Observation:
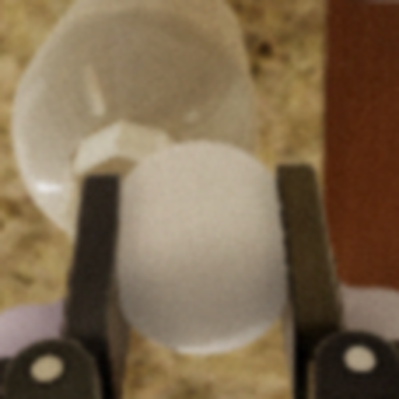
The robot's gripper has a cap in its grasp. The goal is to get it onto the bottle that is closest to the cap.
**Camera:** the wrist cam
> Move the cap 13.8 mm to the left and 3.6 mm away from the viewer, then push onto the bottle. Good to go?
Not yet. Swing the cap's tail end 17 degrees toward the viewer, pivoting on its leading end. Then make that move, and guide it straight on.
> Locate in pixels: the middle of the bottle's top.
(121, 209)
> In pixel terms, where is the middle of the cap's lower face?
(200, 209)
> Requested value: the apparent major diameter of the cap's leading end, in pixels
165
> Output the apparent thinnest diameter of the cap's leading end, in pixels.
132
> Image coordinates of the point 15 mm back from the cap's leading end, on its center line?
(201, 267)
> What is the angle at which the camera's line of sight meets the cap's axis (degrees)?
38
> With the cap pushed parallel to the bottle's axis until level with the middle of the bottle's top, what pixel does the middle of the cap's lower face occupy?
(199, 196)
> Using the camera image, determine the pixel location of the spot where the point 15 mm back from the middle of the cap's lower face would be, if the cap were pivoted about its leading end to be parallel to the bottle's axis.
(201, 242)
